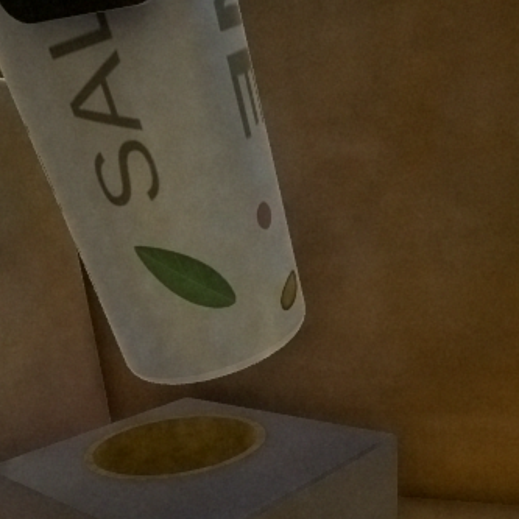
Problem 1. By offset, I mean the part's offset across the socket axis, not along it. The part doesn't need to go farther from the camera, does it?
Yes, it does.
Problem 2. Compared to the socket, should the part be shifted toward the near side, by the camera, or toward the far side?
Toward the far side, 8.8 mm.
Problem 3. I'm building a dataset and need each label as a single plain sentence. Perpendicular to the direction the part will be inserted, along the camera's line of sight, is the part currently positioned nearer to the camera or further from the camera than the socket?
It is positioned nearer to the camera.
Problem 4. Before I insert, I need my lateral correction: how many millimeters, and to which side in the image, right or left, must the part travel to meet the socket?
12.9 mm, left
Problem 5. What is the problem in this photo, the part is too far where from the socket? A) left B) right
B
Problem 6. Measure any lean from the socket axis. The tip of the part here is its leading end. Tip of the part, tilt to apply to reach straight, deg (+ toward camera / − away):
12°
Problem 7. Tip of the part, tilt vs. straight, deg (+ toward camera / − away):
-12°
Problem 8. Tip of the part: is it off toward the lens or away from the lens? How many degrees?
Away from the lens, 12°
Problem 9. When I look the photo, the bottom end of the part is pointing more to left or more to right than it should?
right
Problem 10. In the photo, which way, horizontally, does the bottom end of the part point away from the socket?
Right
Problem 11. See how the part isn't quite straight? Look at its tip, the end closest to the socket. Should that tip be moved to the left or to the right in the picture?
Left
